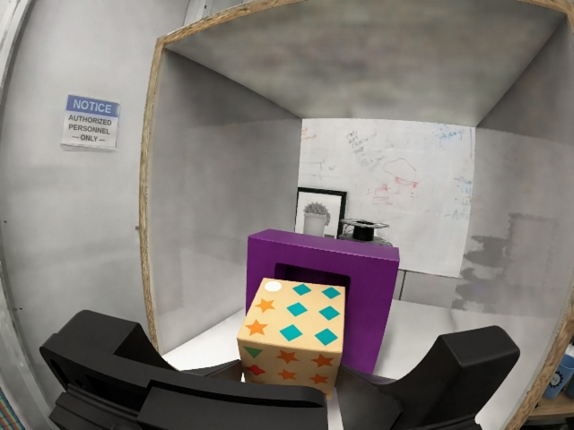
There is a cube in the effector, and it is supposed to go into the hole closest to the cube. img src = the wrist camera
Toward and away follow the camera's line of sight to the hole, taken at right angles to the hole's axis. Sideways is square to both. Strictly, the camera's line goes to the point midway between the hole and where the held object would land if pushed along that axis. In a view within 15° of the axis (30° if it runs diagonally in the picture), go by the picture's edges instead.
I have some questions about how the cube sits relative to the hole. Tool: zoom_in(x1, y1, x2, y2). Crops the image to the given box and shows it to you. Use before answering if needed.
zoom_in(200, 230, 400, 430)
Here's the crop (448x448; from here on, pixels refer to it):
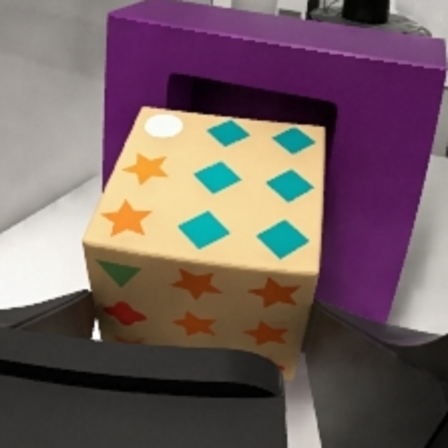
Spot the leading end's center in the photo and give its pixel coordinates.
(229, 181)
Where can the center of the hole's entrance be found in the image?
(241, 167)
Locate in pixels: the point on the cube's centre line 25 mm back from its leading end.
(217, 236)
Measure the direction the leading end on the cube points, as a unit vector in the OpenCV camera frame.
[0.19, -0.38, 0.90]
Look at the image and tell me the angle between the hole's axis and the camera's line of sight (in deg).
31 deg
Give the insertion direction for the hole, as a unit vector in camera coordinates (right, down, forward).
[0.38, -0.10, 0.92]
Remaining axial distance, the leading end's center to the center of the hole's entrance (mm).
13.3 mm
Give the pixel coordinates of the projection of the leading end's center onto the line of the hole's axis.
(229, 183)
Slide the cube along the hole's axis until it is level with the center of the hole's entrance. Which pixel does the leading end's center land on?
(241, 165)
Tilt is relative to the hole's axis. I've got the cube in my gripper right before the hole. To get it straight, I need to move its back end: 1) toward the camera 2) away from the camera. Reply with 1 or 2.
1
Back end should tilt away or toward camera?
toward
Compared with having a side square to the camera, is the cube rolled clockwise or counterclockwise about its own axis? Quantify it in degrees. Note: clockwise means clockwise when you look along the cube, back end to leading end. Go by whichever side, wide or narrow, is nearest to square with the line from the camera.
counterclockwise, 6 deg
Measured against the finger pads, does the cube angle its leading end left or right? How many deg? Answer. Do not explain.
right, 8 deg
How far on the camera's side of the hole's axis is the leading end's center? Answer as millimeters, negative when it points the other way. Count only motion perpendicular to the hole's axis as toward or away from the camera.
0.4
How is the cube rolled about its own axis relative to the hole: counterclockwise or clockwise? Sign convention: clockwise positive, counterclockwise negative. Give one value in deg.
1
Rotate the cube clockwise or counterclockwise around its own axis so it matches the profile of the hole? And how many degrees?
counterclockwise, 1 deg
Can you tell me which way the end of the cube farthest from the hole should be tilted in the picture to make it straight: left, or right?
Left
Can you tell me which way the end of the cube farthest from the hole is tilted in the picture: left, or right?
Right
